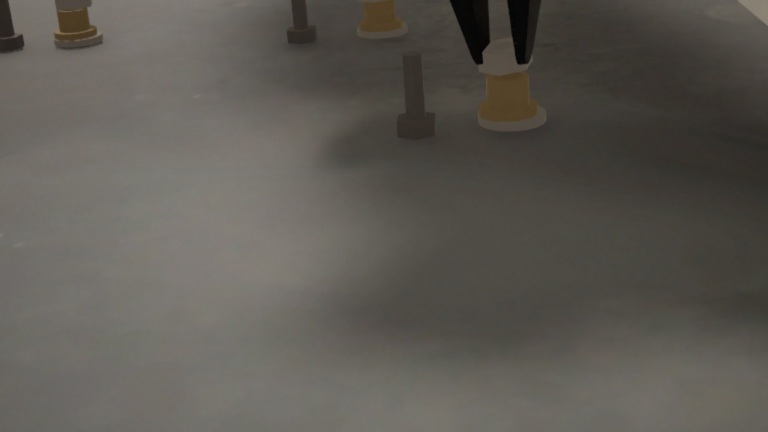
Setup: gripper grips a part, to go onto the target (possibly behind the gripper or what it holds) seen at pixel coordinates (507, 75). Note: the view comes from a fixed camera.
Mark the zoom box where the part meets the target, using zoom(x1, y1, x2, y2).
zoom(450, 0, 550, 100)
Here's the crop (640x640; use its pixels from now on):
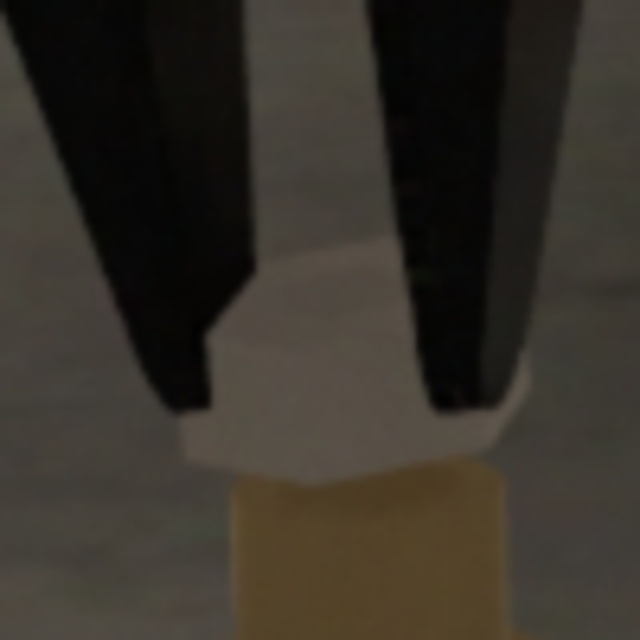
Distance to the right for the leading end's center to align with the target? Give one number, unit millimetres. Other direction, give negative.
0.3
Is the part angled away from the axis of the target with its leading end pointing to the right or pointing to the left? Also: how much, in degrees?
right, 4.7 degrees
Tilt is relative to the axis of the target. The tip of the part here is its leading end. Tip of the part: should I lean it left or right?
Left.
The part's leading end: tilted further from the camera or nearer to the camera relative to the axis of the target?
further
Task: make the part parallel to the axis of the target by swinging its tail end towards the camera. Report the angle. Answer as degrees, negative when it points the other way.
-3.3
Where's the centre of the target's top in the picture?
(367, 484)
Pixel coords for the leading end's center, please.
(357, 425)
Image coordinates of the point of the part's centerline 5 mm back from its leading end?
(342, 292)
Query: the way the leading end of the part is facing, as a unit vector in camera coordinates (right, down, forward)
[0.15, 0.90, 0.41]
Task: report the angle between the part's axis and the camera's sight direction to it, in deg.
72.0 degrees
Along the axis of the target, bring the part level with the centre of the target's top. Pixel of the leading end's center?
(359, 482)
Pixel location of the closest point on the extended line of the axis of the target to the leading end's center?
(365, 426)
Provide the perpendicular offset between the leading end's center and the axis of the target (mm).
0.4 mm
